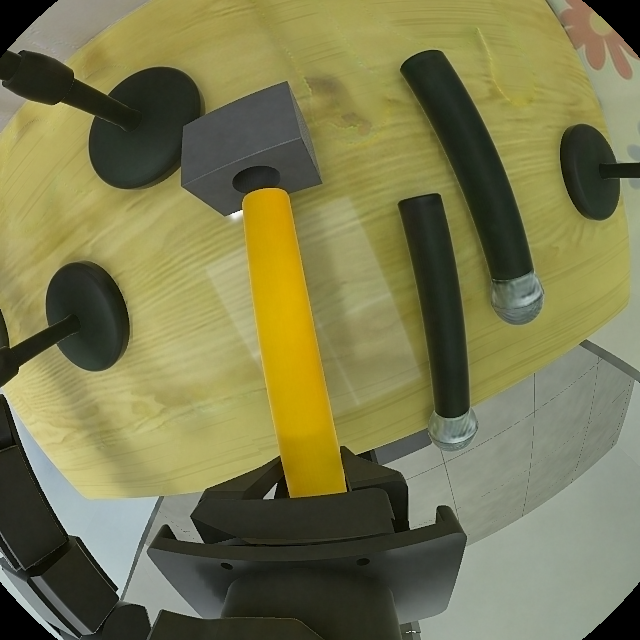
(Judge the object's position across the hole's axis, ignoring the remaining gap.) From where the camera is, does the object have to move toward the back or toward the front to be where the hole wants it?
back
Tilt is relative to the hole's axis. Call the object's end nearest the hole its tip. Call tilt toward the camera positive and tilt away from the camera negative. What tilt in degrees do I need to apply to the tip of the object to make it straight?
-9°
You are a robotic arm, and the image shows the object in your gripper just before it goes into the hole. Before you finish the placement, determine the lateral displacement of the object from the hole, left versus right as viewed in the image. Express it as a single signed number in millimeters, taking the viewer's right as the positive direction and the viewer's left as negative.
+3.2 mm
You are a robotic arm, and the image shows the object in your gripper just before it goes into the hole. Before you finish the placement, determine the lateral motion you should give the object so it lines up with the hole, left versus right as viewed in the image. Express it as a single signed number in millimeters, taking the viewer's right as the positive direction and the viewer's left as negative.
-3.2 mm
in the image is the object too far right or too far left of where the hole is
too far right
